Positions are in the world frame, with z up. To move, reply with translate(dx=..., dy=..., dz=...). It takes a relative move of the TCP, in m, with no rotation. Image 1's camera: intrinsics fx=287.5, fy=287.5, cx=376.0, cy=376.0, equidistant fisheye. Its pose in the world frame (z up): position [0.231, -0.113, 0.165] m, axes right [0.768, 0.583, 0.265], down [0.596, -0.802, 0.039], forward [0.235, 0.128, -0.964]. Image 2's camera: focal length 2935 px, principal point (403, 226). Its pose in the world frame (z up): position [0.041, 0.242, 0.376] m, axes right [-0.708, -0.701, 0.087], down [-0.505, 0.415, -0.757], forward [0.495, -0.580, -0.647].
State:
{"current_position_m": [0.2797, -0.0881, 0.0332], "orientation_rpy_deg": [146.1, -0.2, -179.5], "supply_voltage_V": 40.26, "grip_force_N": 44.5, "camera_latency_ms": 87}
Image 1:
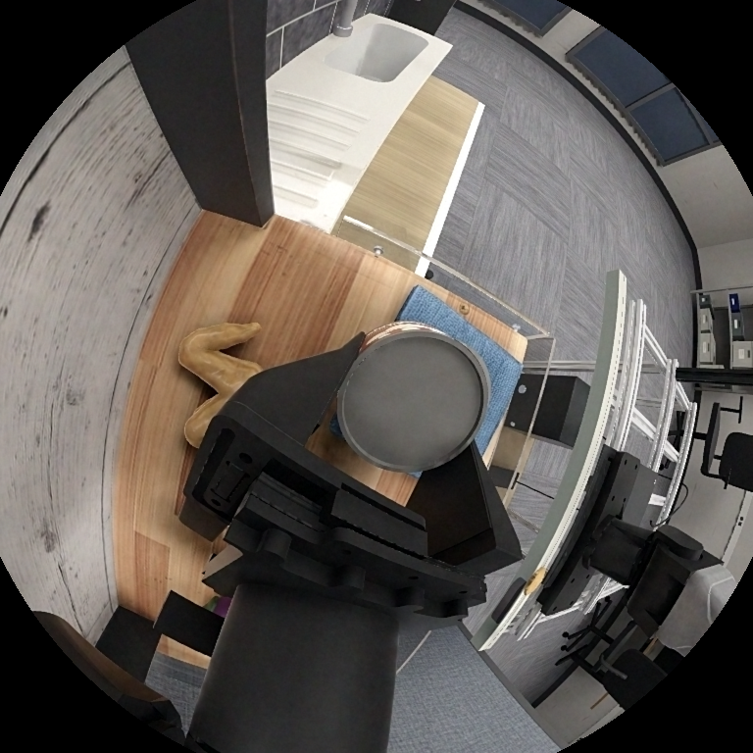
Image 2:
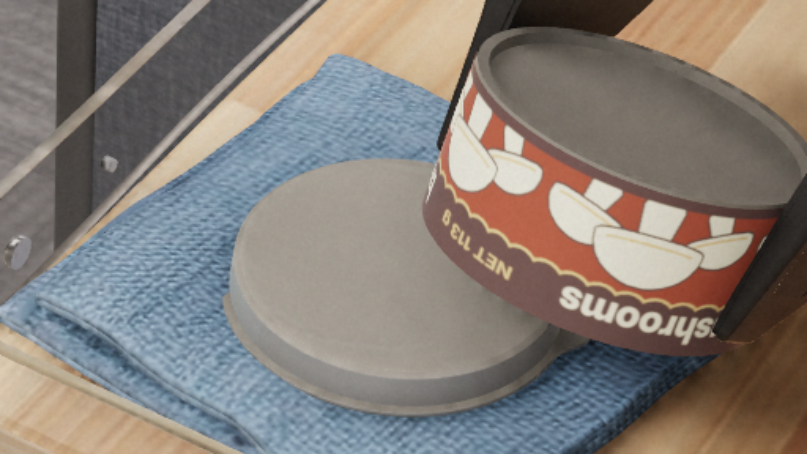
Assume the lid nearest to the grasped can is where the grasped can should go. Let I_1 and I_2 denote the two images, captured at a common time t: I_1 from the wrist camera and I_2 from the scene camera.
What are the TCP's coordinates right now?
[0.2797, -0.0881, 0.0332]
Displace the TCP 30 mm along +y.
translate(dx=0.0000, dy=0.0300, dz=0.0000)
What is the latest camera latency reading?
87 ms
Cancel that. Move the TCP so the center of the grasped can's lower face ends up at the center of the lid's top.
translate(dx=0.0315, dy=0.0163, dz=-0.0129)
